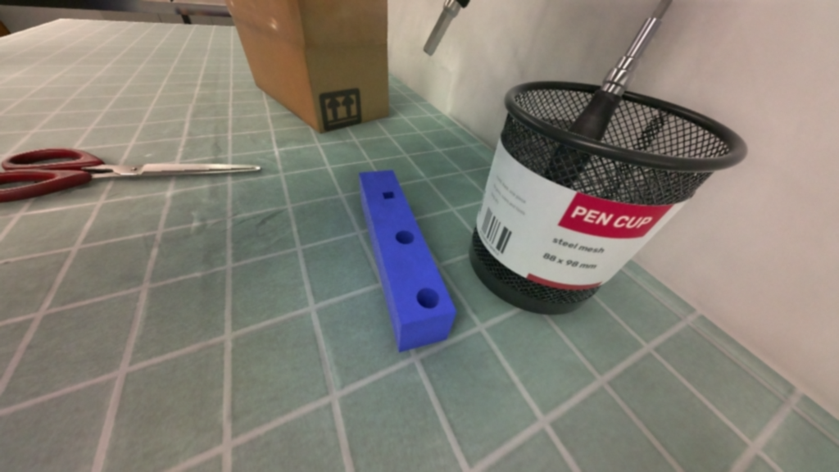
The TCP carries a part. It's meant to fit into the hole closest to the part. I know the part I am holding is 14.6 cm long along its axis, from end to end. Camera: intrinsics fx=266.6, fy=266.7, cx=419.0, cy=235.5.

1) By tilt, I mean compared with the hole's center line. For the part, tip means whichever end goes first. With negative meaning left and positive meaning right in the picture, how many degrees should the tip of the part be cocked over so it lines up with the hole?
27°

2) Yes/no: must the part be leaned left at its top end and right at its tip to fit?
yes

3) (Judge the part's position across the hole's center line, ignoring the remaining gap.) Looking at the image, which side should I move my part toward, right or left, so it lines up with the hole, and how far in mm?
Left, 3.1 mm

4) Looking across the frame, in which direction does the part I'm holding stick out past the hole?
To the right.

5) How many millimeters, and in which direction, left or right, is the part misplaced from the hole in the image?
3.1 mm, right

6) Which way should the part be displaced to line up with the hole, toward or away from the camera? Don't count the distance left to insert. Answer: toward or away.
toward

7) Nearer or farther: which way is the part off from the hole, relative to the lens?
Farther

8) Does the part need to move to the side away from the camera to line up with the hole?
No
